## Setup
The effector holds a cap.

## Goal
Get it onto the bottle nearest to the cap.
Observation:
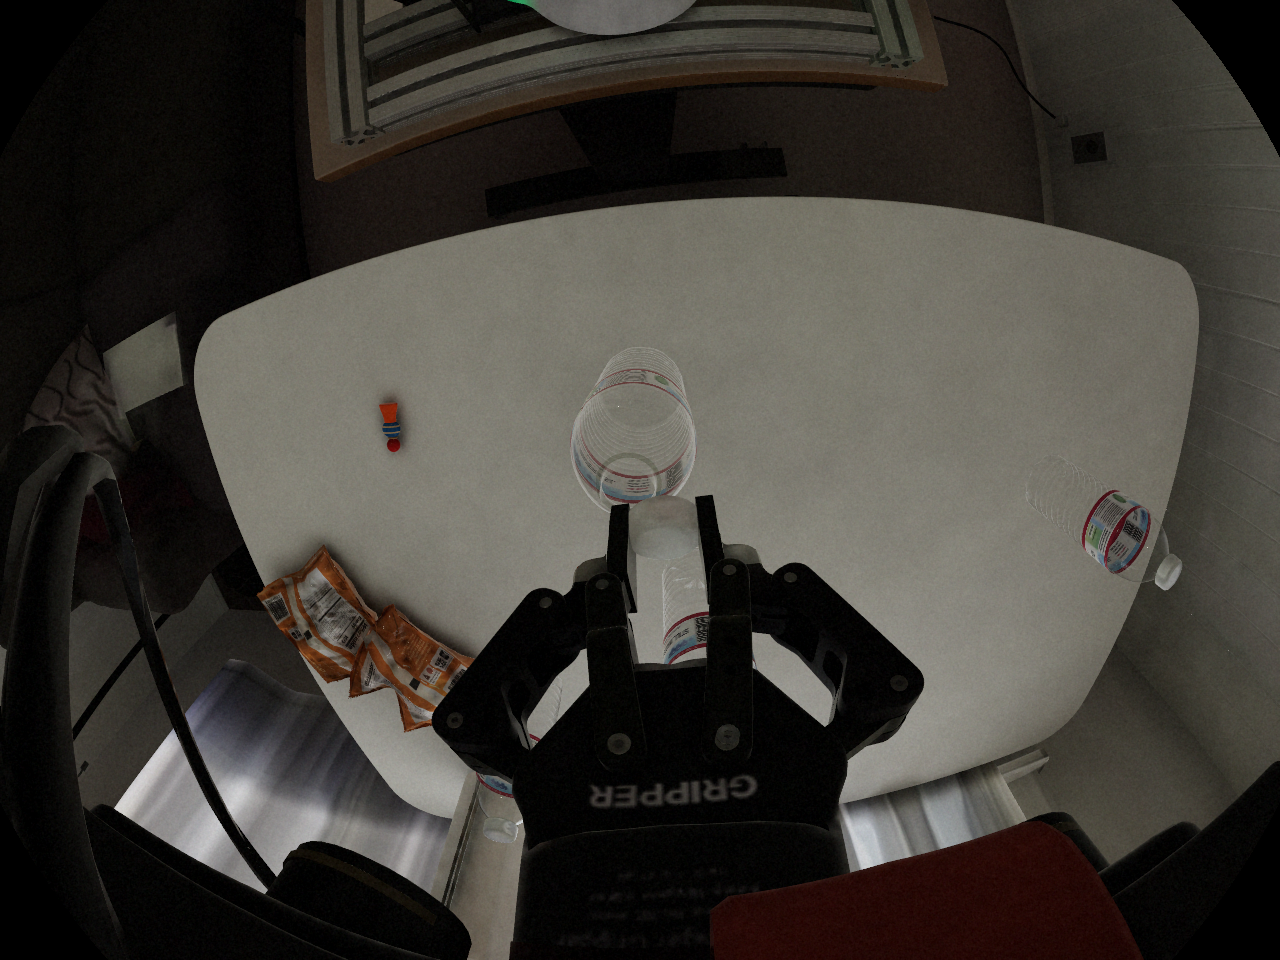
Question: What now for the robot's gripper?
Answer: Swing the cap's tail end 3° to the left and 26° toward the viewer, pivoting on its leading end. Shift the cap 14.0 mm to the left and 5.8 mm toward the viewer. Then slide it straight on.
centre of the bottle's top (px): (627, 494)
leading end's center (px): (663, 517)
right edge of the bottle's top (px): (655, 495)
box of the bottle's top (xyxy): [599, 468, 655, 519]
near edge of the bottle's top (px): (627, 468)
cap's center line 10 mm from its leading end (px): (664, 538)
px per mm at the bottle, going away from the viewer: 2.3
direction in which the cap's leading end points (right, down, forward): [-0.04, -0.76, 0.65]
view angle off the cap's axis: 54°
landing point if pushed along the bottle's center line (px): (662, 508)
